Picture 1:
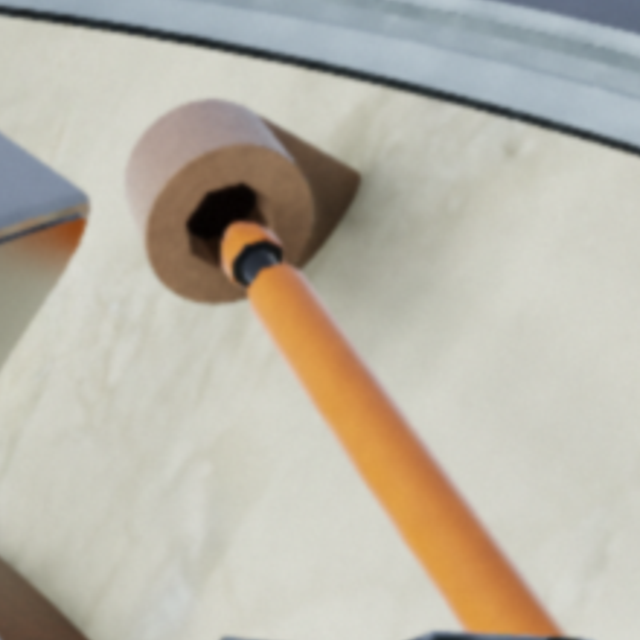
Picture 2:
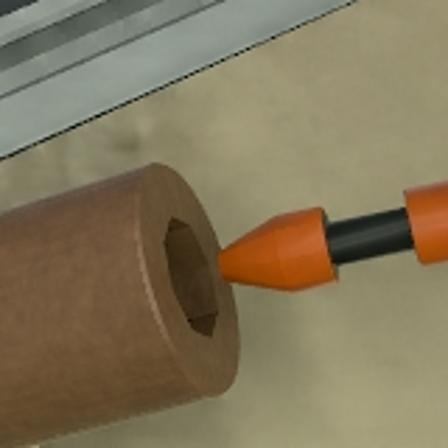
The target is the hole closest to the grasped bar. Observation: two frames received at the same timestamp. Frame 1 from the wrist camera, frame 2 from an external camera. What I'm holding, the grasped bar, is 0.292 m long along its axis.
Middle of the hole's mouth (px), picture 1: (230, 226)
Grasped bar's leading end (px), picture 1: (235, 231)
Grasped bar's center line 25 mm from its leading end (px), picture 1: (276, 292)
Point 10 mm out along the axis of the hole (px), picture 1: (239, 242)
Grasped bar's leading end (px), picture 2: (220, 267)
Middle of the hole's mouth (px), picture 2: (191, 277)
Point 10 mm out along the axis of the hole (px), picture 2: (265, 255)
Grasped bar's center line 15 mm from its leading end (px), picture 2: (339, 243)
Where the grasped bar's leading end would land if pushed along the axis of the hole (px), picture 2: (191, 275)
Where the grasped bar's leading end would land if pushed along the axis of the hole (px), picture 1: (231, 225)
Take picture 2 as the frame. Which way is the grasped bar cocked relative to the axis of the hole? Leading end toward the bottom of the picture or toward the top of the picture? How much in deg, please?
5 deg up
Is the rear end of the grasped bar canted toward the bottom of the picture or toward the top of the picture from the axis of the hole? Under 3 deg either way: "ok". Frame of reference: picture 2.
Down
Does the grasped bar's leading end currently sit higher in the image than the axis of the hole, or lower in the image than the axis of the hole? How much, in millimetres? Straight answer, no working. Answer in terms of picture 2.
0 mm
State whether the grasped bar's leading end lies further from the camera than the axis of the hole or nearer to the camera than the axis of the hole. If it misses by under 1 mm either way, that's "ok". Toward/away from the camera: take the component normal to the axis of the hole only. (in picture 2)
ok
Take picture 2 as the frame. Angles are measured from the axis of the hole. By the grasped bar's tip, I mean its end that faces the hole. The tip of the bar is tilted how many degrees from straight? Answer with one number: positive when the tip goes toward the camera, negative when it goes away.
+8°
